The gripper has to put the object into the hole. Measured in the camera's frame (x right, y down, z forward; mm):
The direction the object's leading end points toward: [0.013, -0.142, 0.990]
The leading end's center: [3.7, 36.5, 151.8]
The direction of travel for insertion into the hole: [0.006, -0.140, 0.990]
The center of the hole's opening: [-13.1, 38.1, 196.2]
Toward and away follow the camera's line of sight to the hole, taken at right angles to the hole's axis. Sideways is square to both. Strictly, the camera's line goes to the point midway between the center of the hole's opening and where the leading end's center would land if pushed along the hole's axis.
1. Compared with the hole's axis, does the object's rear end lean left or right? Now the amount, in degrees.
left, 0.4°
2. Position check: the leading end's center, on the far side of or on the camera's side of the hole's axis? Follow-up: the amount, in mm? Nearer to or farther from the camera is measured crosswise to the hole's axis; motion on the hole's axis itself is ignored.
camera's side, 9.3 mm
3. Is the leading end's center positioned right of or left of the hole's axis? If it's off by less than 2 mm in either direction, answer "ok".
right
